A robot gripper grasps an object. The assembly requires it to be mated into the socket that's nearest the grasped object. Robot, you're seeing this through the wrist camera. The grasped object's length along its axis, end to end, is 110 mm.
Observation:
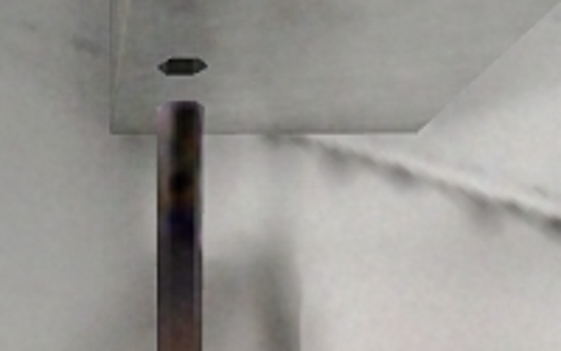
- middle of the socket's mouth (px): [182, 66]
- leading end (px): [180, 106]
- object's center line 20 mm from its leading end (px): [179, 290]
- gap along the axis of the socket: 5.2 mm
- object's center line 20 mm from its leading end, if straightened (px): [179, 289]
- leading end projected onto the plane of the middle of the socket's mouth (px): [180, 57]
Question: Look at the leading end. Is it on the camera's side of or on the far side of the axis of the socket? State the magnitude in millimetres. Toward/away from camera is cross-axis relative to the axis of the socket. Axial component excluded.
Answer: camera's side, 3.0 mm
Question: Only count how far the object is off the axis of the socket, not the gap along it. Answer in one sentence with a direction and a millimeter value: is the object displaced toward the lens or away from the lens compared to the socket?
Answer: It is displaced 3.0 mm toward the lens.
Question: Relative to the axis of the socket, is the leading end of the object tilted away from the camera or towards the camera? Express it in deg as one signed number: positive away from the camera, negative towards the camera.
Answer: -2
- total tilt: 2 degrees
